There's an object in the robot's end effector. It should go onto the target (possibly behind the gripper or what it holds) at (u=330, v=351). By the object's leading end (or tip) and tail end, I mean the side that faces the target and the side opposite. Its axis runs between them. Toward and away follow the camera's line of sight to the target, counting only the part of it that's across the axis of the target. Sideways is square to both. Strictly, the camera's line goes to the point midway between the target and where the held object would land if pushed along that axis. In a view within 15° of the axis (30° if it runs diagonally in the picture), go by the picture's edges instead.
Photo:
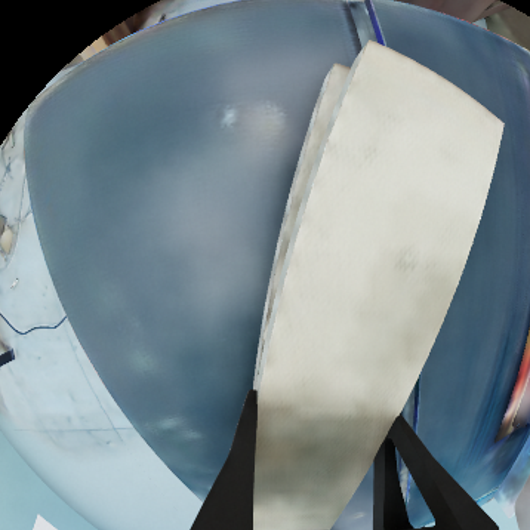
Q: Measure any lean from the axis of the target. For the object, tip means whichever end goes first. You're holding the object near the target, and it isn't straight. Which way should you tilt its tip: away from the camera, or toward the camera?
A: toward
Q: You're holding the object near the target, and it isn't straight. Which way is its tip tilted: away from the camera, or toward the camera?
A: away
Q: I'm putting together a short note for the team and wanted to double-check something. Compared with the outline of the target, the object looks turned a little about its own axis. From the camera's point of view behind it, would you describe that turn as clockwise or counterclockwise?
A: Clockwise
